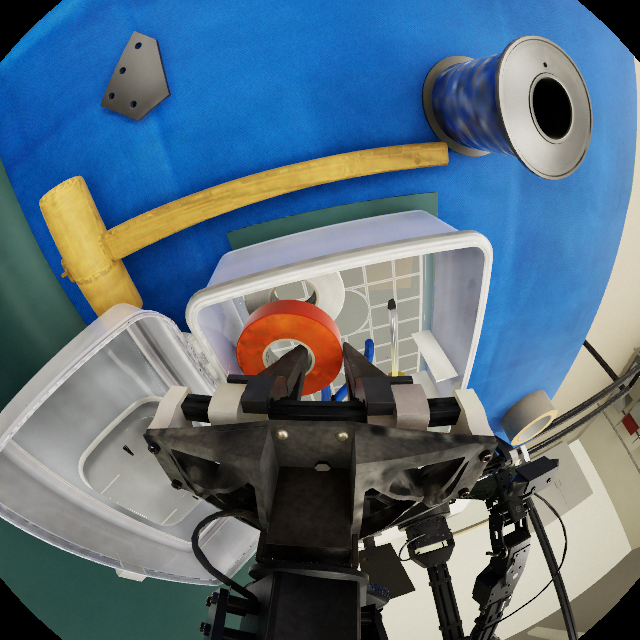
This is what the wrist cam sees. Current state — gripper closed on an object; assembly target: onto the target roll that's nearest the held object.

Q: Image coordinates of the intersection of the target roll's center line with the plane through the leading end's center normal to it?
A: (295, 313)

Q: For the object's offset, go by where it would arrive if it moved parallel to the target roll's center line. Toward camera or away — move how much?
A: 27 mm toward the camera.

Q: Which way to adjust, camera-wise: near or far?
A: Near.

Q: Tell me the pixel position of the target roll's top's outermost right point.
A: (345, 296)

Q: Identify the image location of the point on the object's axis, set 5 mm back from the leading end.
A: (290, 348)

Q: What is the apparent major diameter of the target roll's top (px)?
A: 101

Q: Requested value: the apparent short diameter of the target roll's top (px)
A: 85

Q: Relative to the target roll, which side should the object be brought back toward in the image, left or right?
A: Right

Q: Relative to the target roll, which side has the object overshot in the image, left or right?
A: Left

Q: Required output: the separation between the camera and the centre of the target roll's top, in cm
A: 20.5 cm

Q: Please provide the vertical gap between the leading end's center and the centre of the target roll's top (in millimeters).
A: 18

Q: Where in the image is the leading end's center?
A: (290, 343)

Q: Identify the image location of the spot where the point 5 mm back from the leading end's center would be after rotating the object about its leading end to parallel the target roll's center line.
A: (291, 348)

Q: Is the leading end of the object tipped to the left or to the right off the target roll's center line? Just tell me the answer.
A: right

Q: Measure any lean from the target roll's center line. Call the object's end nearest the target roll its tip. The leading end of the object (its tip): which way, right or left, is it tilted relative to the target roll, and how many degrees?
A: Right, 6.2°

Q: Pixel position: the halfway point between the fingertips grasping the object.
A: (325, 350)

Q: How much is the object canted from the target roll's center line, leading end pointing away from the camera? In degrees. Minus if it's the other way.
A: 5.3

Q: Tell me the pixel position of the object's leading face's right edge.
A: (341, 343)

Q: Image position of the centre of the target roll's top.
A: (294, 299)

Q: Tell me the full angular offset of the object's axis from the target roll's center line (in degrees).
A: 8.2
